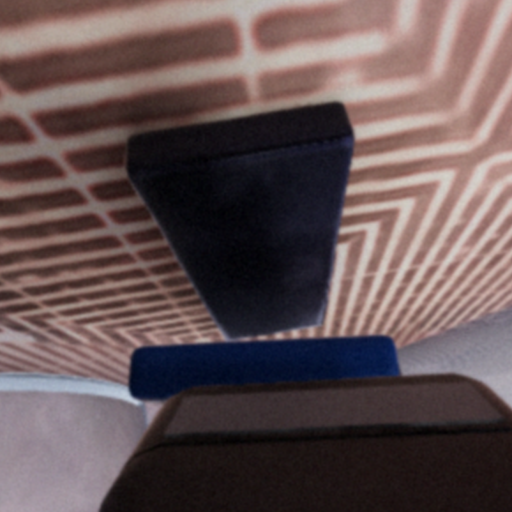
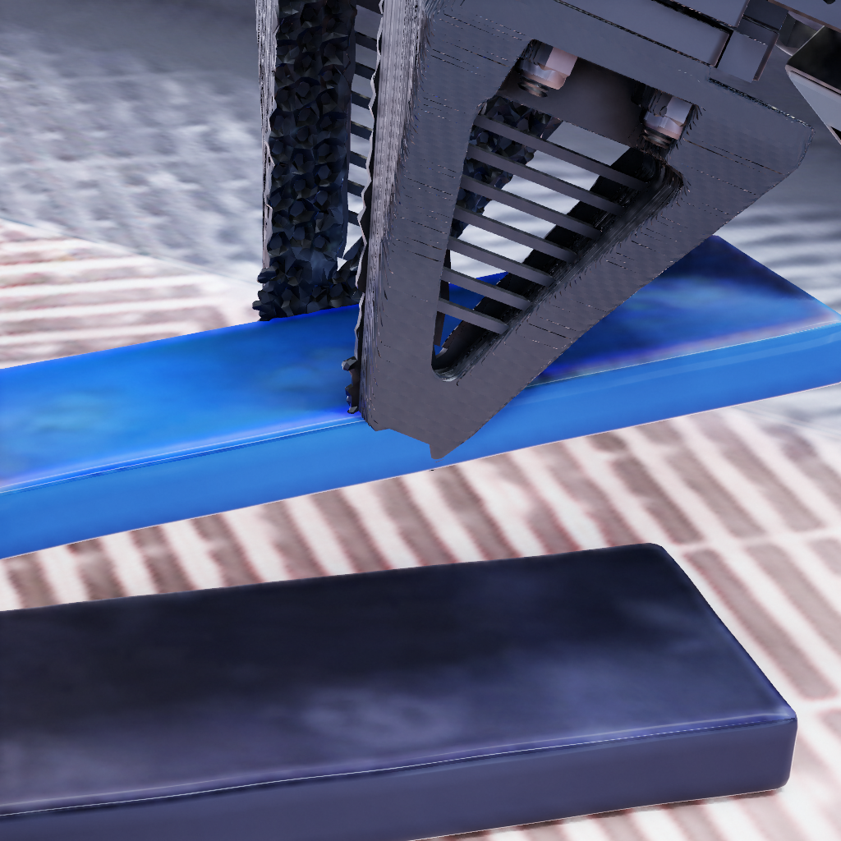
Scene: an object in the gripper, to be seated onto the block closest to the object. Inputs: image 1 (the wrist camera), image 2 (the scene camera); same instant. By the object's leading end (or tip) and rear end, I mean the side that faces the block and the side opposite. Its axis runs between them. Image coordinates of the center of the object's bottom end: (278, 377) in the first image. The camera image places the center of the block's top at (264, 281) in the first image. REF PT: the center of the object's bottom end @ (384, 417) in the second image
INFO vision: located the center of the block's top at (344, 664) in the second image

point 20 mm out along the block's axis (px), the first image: (271, 321)
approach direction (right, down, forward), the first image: [-0.15, -0.92, 0.36]
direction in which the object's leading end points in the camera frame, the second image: [0.09, 0.93, 0.36]
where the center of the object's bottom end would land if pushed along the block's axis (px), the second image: (368, 660)
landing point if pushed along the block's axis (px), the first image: (262, 277)
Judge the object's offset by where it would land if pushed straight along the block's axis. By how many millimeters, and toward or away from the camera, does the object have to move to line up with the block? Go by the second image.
1.9 mm toward the camera.
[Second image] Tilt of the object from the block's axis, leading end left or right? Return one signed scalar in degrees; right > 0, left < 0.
+8.6
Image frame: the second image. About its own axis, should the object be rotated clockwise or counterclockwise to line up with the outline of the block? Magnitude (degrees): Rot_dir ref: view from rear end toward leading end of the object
0.7 degrees clockwise
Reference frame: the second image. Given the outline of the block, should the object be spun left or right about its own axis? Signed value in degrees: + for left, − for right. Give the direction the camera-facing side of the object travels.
+0.7
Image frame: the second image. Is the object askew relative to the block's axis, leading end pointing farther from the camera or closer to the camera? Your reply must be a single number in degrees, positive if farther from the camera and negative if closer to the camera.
-4.5
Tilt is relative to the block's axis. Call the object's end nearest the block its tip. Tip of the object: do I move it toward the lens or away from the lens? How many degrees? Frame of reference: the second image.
Away from the lens, 4.5°
